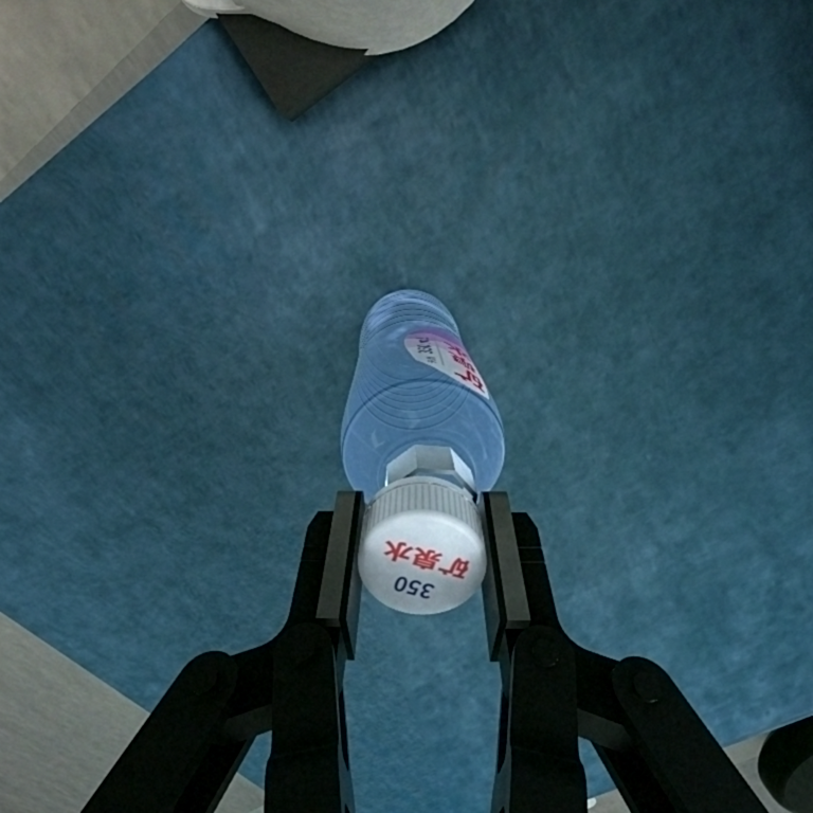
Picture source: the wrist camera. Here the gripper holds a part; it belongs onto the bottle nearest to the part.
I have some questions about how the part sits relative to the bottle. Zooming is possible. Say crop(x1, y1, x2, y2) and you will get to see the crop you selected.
crop(300, 390, 510, 600)
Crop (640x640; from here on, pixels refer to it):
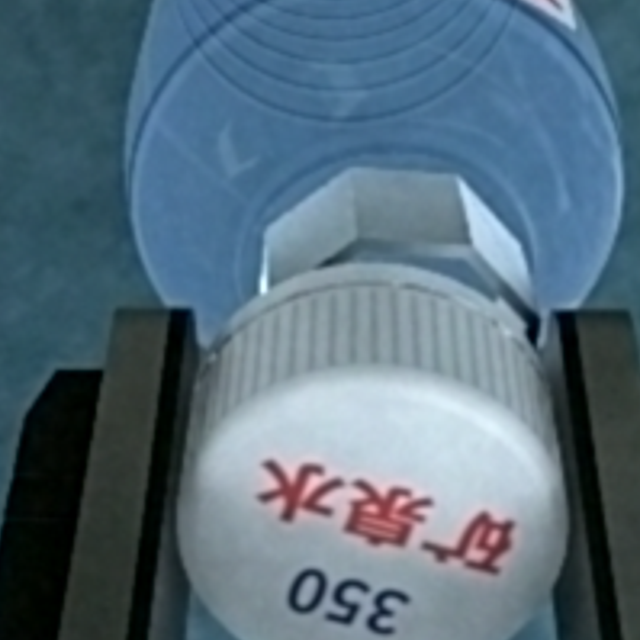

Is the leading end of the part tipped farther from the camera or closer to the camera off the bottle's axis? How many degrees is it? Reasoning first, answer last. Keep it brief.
If it were straight, the part would be seen about 38° from end-on
It's seen about 37° from end-on
Its rear end leans 38 - 37 = 1° closer to the camera, so its leading end points farther from the camera
=> 1° farther

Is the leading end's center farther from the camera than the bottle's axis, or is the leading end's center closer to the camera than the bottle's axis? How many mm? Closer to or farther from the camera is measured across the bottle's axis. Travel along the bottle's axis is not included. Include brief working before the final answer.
Leading end at (370, 415), bottle at (397, 359)
Gap along the axis ≈ 3.8 mm
Pushed straight on, it lands at (368, 389)
Its miss has a component of 27.4 px farther from the camera
Scale that way ≈ 8.72 px/mm
Offset = 27.4 / 8.72 = 3.1 mm
=> 3.1 mm farther

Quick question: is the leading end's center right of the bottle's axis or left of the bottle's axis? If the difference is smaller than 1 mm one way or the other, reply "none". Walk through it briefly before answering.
Leading end at (370, 415), bottle at (397, 359)
Gap along the axis ≈ 3.8 mm
Pushed straight on, it lands at (368, 389)
Its miss has a component of 32.6 px left
Scale that way ≈ 10.63 px/mm
Offset = 32.6 / 10.63 = 3.1 mm
=> left

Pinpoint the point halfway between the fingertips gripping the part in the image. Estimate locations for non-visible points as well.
(371, 420)

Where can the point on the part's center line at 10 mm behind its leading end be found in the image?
(371, 486)

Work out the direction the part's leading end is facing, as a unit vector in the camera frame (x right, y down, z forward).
[0.02, -0.39, 0.92]

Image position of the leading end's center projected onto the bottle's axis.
(401, 384)

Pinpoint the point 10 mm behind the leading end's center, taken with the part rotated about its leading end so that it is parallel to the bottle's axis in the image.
(377, 489)
